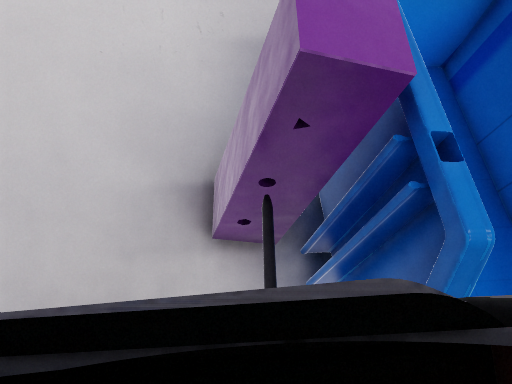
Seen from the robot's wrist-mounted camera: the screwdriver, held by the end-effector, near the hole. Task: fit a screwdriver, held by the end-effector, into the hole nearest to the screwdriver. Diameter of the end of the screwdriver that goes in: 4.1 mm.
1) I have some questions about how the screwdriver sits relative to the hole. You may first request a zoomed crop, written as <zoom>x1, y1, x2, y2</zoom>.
<zoom>200, 120, 350, 270</zoom>
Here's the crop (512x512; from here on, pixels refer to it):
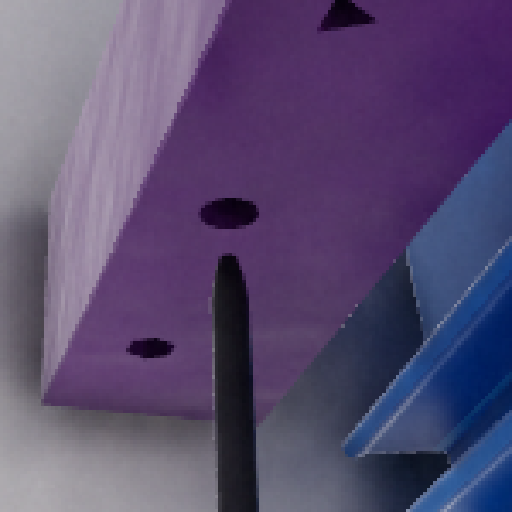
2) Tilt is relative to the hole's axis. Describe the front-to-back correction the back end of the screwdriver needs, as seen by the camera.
Leaning away from the camera
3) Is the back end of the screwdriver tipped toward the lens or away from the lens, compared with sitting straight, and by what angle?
Toward the lens, 8.3°
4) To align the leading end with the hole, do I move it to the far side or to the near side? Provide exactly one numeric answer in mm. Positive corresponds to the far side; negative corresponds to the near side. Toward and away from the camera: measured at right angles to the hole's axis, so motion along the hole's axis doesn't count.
+6.7
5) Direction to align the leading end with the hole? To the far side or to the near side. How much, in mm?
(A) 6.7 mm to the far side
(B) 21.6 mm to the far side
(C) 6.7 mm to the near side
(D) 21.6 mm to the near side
A
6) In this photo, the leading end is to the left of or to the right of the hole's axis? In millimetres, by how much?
left, 0.3 mm
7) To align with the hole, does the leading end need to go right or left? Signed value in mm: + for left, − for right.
-0.3
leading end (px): (228,256)
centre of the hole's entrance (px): (229,213)
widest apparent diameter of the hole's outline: 60 px
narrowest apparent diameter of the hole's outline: 31 px
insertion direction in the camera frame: [-0.01, -0.87, 0.50]
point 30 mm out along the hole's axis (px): (236,454)
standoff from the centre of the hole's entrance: 9.4 mm
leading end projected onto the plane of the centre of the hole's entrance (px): (225,183)
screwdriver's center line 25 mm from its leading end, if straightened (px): (234,471)
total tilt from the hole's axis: 8.3 degrees
